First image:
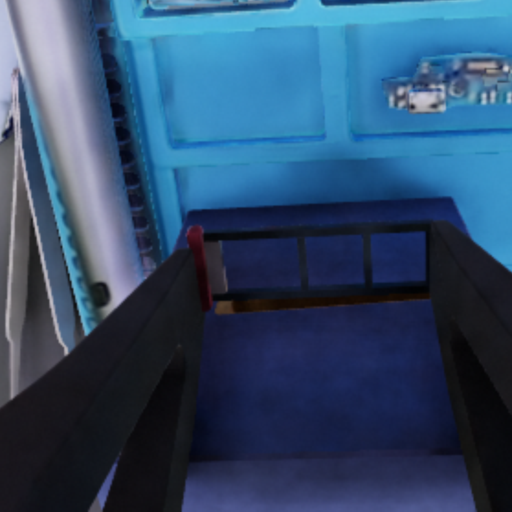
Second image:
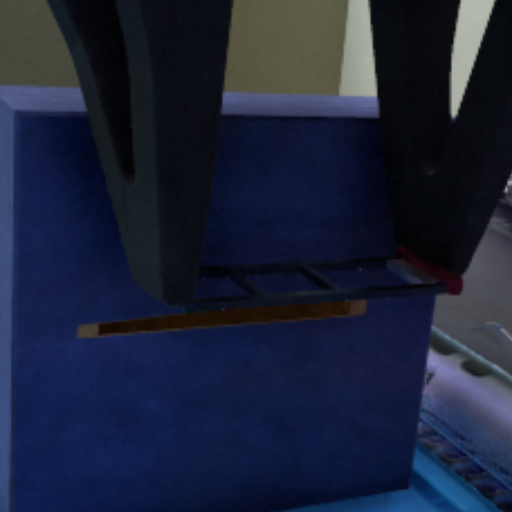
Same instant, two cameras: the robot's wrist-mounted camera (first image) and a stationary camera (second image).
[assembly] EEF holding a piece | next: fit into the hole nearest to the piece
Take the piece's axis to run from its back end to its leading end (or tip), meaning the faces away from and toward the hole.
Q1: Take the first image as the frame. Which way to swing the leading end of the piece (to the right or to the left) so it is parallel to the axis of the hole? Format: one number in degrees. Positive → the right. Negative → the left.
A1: 0
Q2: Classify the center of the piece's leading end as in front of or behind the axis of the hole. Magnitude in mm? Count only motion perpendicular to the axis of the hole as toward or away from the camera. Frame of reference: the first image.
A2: 12.1 mm in front
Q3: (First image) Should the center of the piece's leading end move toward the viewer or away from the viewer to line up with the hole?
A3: Away
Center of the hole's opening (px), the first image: [333, 302]
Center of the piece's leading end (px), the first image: [315, 303]
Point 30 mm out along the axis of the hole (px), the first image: [324, 169]
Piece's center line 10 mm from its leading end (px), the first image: [311, 255]
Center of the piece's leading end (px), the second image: [285, 259]
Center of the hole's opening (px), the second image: [232, 313]
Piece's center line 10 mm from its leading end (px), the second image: [315, 281]
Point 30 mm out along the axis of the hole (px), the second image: [318, 391]
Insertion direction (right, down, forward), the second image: [-0.46, -0.30, 0.83]
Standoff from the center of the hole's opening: 10.7 mm
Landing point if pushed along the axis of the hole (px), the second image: [256, 238]
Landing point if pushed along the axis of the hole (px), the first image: [319, 351]
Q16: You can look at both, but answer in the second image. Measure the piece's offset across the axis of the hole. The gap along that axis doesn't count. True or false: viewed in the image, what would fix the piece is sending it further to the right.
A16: False
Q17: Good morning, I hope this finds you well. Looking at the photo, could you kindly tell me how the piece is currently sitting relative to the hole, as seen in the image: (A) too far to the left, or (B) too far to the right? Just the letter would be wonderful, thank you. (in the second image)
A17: B
